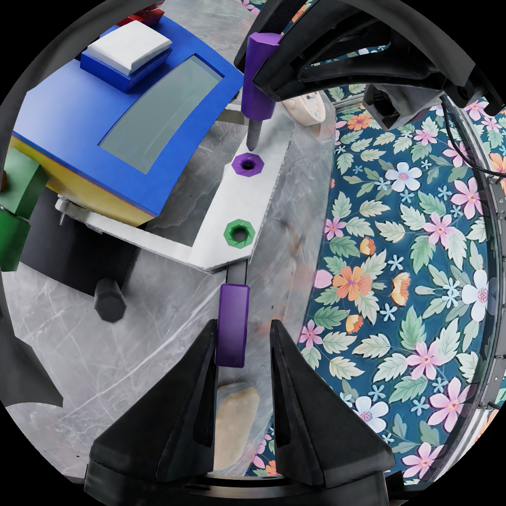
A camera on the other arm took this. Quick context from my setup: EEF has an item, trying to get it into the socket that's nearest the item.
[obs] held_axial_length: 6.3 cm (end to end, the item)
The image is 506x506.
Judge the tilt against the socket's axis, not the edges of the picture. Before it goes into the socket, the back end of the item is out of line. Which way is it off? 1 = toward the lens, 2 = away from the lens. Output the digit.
1
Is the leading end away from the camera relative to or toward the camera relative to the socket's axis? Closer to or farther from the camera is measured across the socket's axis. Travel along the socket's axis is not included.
Away
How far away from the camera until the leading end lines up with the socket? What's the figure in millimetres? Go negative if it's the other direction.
-4
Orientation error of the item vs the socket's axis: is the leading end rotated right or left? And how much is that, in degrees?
Left, 5°
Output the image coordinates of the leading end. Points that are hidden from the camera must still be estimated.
(251, 149)
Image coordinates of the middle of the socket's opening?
(247, 164)
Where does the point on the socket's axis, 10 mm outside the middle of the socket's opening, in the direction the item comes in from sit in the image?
(248, 152)
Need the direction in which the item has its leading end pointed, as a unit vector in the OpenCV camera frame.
[-0.10, 0.16, 0.98]
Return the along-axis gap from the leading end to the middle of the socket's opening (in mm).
7 mm
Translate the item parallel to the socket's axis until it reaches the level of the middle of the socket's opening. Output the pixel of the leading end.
(250, 158)
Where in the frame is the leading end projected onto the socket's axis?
(248, 155)
